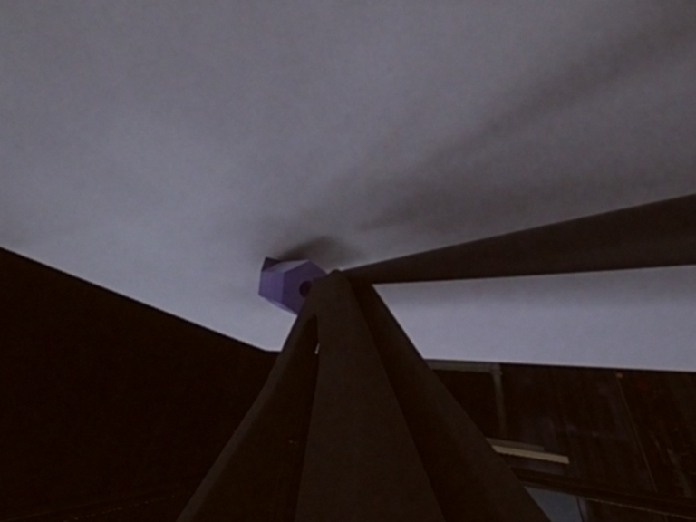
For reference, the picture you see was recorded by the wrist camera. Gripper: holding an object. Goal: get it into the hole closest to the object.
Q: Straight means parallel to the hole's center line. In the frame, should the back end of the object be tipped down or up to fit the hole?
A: down

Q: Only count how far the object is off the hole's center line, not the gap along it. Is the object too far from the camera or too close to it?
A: Too close to the camera, by 4 mm.

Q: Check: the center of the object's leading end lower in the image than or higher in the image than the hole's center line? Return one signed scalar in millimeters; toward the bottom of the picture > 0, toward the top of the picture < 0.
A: -4

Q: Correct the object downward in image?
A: Yes
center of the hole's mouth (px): x=307, y=289
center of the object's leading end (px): x=315, y=281
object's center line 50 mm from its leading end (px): x=400, y=270
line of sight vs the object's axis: 23°
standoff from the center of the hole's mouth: 17 mm
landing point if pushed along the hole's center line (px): x=300, y=280
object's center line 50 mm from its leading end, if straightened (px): x=400, y=291
